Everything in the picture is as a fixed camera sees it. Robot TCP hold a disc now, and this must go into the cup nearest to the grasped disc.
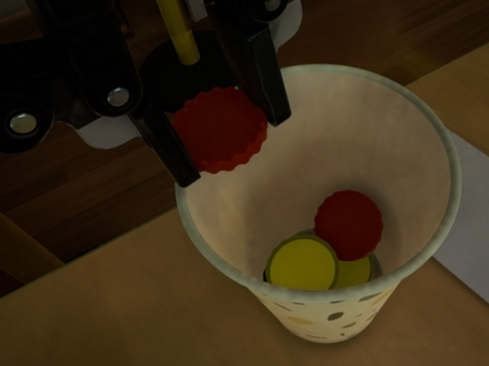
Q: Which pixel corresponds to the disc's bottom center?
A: (221, 134)
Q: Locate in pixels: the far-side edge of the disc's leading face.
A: (217, 100)
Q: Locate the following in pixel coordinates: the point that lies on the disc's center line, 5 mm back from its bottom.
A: (217, 125)
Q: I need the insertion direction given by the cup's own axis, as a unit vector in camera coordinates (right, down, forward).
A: [0.08, 0.57, 0.82]
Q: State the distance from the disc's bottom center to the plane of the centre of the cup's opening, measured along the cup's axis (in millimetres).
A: 1 mm
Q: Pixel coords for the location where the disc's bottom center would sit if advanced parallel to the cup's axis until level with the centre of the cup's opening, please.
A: (222, 137)
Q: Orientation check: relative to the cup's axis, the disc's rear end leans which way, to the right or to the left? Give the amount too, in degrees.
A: left, 5 degrees
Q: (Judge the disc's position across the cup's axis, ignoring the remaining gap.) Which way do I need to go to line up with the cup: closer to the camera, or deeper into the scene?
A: Closer to the camera.
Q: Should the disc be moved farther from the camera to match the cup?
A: No
